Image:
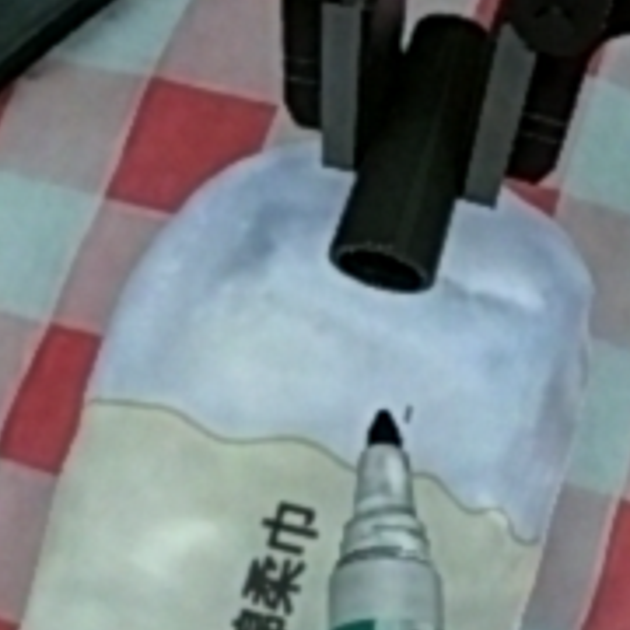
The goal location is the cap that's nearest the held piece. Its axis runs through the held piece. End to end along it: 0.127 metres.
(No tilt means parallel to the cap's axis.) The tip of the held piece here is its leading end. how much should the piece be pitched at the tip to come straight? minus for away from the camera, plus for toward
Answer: +15.7°
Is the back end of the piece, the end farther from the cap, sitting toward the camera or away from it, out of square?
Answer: Toward the camera
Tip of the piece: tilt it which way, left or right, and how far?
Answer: 14.0° to the right
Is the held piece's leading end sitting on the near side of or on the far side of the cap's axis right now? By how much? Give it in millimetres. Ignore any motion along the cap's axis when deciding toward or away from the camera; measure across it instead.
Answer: far side, 4.1 mm
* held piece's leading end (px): (383, 410)
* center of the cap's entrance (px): (380, 270)
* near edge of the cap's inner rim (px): (384, 253)
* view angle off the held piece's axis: 59.6°
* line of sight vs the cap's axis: 67.9°
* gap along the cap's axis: 19.5 mm
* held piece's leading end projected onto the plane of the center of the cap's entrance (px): (418, 291)
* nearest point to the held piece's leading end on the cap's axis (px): (343, 391)
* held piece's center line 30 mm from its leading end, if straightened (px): (327, 606)
